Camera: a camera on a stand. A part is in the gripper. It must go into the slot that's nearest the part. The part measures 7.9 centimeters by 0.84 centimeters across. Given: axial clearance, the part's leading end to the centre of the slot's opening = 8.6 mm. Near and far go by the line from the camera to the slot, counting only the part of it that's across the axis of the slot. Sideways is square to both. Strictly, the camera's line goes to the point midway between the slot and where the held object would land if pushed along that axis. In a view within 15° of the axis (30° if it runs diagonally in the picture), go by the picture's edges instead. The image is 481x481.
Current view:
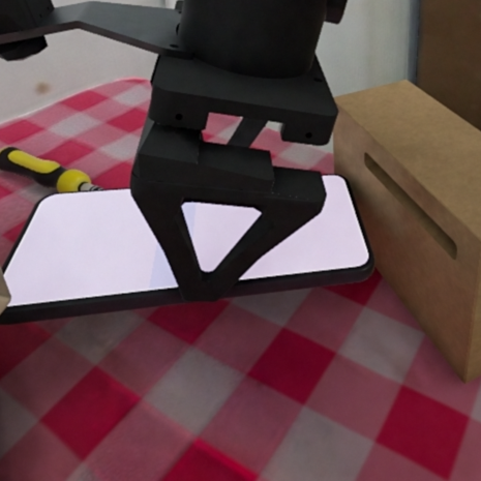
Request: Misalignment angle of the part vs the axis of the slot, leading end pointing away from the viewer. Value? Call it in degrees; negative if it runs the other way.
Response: -8

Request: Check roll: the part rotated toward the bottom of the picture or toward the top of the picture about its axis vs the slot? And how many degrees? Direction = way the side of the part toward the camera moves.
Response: down, 1°

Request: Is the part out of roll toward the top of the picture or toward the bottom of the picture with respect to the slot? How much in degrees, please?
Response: down, 1°

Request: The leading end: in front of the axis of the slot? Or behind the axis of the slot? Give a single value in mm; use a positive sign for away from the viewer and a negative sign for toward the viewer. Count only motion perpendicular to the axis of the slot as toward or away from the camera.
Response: 41

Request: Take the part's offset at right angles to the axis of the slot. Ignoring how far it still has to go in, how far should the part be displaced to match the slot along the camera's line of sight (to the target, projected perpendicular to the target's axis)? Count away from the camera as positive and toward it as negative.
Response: -41 mm

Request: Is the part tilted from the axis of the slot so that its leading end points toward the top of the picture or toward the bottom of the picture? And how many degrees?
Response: down, 14°

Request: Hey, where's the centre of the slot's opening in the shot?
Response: (404, 199)

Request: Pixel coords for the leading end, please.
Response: (360, 220)

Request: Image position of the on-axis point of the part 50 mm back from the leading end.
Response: (266, 228)

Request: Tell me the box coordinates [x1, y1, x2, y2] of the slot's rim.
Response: [364, 154, 456, 258]

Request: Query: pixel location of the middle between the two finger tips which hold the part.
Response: (204, 234)

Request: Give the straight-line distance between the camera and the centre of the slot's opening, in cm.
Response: 25.3 cm

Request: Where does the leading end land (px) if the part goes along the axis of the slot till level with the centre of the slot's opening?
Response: (374, 214)
